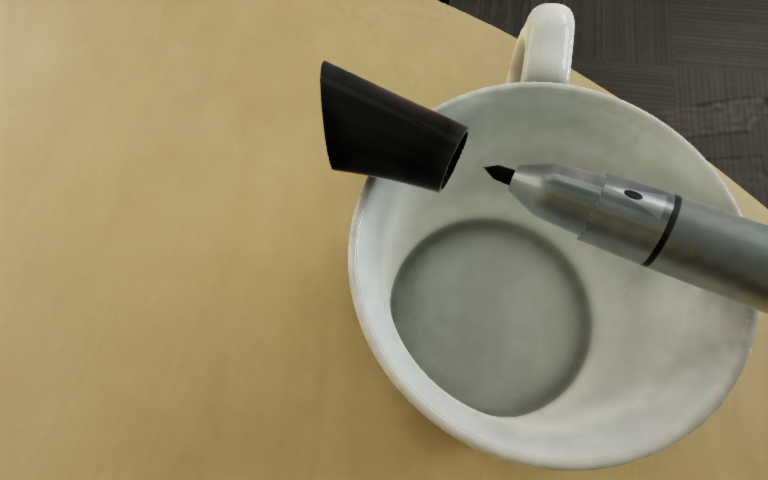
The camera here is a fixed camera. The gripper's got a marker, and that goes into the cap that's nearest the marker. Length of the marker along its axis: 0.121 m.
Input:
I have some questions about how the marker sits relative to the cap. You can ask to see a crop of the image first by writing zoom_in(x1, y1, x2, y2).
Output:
zoom_in(350, 20, 590, 260)
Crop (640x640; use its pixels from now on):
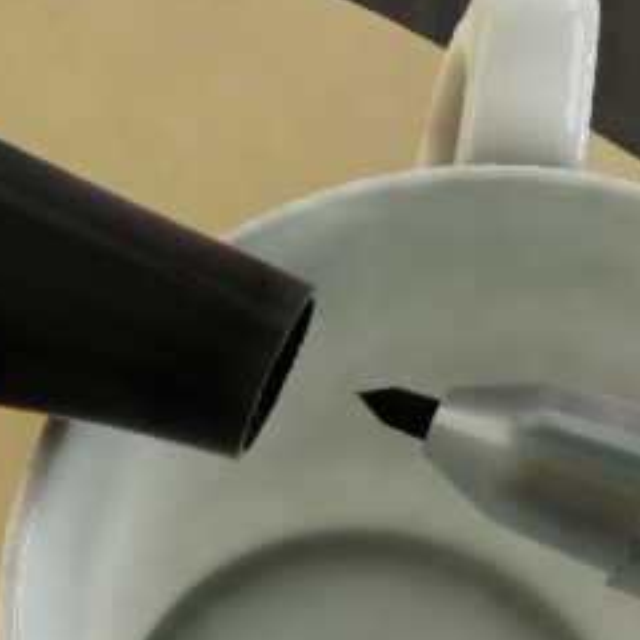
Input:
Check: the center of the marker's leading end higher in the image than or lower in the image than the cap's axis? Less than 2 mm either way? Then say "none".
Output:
none
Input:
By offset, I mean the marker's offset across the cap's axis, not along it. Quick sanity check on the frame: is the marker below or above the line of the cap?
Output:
Above
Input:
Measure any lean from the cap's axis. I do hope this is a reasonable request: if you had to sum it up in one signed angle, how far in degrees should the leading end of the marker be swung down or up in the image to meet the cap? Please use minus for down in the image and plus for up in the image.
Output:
+4°
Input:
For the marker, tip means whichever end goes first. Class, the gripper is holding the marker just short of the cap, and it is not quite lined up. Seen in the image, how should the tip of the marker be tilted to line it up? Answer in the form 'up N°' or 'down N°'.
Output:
up 4°
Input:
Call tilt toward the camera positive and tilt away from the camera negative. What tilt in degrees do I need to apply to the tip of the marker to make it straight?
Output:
+6°
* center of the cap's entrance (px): (277, 375)
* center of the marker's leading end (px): (355, 392)
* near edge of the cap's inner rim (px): (268, 372)
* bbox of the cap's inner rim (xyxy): [240, 298, 313, 451]
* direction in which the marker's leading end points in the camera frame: [-0.88, -0.38, 0.29]
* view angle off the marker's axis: 81°
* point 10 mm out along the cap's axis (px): (386, 424)
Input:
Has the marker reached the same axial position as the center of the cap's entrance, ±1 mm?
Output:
no
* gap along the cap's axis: 6.6 mm
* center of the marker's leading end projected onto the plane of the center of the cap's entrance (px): (282, 360)
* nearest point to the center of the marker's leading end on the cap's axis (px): (348, 407)
